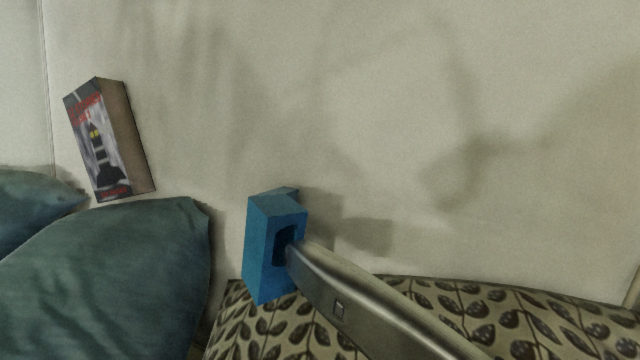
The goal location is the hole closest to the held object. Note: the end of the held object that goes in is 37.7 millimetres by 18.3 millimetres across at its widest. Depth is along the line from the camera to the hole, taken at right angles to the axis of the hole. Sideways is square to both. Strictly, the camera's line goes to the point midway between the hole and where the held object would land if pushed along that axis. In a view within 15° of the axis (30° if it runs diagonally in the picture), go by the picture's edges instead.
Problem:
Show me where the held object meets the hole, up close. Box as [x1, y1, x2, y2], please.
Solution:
[250, 130, 480, 360]
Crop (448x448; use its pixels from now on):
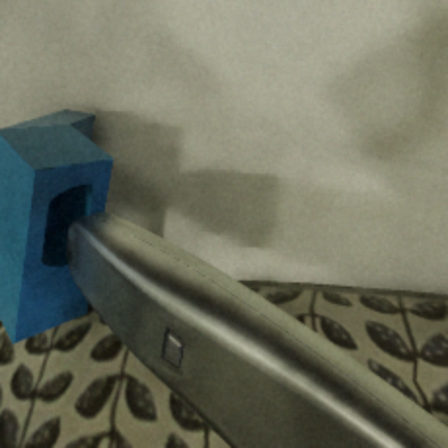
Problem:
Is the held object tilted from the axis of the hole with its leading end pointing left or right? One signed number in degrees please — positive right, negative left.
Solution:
-6
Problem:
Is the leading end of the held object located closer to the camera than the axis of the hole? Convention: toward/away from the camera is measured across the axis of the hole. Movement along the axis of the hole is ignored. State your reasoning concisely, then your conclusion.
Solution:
Leading end at [75, 236], hole at [67, 227]
Gap along the axis ≈ 2.4 mm
Pushed straight in, it lands at [73, 233]
Its miss has a component of 7.7 px farther from the camera
Scale that way ≈ 1.52 px/mm
Offset = 7.7 / 1.52 = 5.1 mm
Answer: No
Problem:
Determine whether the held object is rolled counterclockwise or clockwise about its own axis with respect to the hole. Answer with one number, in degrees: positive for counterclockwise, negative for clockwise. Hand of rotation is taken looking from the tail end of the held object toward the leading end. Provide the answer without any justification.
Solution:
1
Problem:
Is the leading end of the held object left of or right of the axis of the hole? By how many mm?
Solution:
Right, 0.3 mm
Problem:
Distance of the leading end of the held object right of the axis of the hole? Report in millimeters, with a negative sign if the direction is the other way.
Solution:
0.3
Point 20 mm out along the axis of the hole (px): [90, 253]
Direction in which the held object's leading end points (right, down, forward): [-0.66, -0.26, 0.70]
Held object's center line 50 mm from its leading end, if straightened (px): [142, 312]
